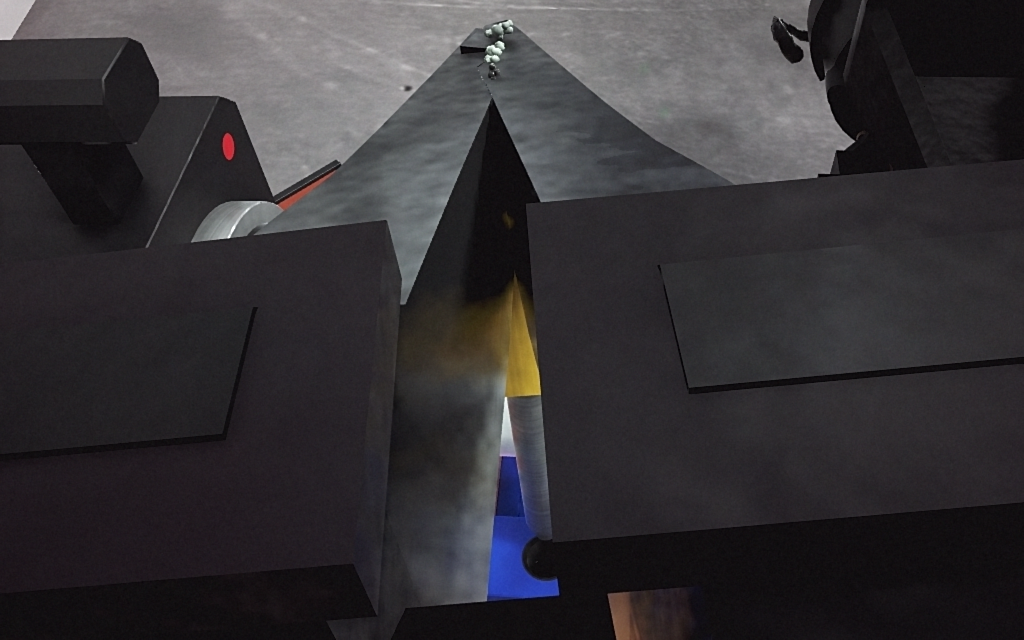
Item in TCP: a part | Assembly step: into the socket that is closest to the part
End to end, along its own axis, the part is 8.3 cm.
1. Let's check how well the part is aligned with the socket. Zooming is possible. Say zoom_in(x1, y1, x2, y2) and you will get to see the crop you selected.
zoom_in(480, 430, 660, 610)
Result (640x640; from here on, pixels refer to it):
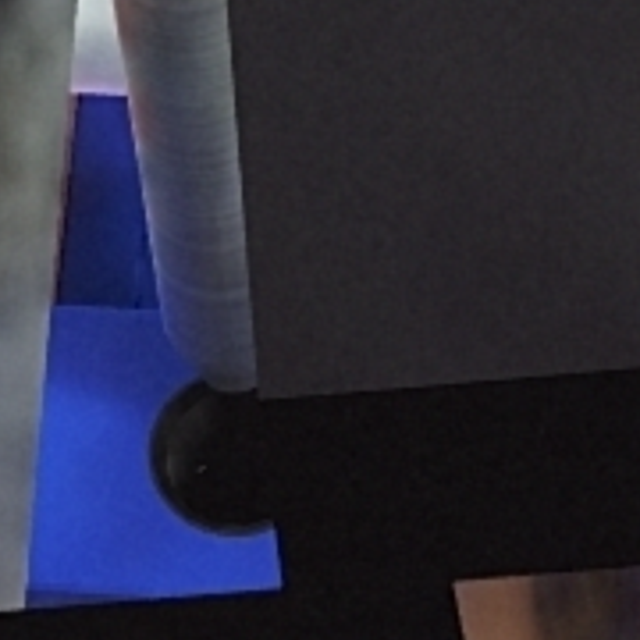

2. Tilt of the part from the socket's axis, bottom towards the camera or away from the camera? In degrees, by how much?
3.5° towards

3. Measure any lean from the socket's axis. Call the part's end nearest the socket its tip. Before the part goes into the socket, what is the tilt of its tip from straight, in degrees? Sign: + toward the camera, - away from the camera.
+3.5°

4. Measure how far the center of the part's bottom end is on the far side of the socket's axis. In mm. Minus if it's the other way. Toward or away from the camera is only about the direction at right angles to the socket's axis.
+4.0

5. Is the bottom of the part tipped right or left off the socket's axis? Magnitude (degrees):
0.2° right

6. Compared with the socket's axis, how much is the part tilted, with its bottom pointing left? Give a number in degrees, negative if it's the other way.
-0.2
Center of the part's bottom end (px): (234, 359)
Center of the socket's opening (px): (236, 451)
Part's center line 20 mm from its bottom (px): (209, 155)
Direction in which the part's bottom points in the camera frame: [0.09, 0.67, 0.74]
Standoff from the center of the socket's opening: 2.7 mm
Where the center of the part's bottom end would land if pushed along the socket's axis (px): (237, 381)
